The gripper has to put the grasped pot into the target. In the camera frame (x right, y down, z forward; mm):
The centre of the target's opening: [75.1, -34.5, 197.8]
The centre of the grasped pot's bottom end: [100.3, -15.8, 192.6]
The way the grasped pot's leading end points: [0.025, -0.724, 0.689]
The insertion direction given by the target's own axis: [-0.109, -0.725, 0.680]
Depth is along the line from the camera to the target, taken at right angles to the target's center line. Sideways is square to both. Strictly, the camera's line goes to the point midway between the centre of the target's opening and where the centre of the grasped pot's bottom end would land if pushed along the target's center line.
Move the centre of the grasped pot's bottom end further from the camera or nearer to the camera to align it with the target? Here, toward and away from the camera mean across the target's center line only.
nearer
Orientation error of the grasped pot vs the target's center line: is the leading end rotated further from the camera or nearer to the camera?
further
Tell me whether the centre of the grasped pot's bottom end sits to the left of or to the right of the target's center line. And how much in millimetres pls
right, 12.0 mm
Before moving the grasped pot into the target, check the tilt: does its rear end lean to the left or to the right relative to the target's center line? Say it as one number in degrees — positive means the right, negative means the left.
-6
